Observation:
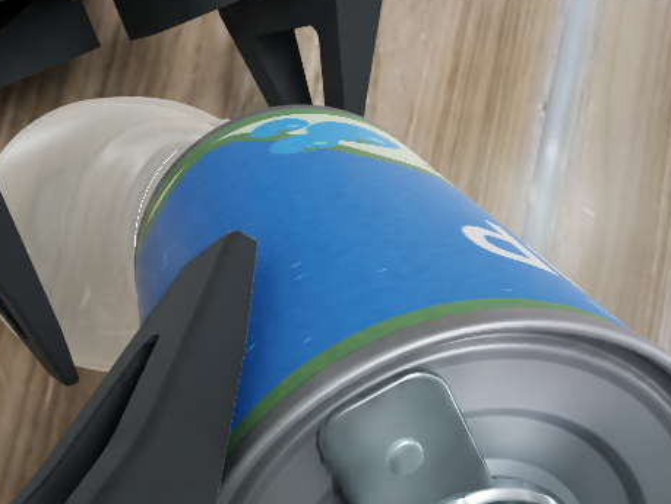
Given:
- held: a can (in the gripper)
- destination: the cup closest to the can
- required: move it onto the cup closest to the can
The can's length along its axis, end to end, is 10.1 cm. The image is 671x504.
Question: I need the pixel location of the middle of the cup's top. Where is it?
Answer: (241, 239)
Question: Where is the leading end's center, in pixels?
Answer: (294, 258)
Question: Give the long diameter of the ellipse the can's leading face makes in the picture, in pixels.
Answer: 316 px
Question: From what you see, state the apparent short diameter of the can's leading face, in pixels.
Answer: 287 px
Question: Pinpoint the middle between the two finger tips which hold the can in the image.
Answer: (432, 362)
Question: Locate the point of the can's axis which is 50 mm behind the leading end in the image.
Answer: (357, 375)
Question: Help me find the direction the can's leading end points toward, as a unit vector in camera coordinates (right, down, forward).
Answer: [-0.21, -0.26, 0.94]
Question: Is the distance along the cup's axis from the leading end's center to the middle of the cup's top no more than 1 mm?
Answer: No
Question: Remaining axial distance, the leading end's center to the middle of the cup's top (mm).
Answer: 46.2 mm
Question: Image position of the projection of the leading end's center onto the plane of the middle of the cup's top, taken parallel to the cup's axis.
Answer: (205, 250)
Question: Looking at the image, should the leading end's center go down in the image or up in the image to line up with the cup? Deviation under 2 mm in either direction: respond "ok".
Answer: Up
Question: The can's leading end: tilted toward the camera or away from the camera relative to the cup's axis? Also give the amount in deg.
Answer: Away, 15°
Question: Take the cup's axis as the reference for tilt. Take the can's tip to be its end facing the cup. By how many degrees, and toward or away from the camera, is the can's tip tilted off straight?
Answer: 15 degrees, away from the camera.
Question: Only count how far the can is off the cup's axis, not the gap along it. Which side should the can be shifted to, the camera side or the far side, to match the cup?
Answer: The far side, 9.6 mm.
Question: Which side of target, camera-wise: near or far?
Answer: Near.
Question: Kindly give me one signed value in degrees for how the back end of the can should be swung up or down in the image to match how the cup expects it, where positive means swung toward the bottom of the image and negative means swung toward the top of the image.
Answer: -20°
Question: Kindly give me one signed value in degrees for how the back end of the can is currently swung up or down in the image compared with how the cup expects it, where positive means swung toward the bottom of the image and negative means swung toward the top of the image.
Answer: +20°
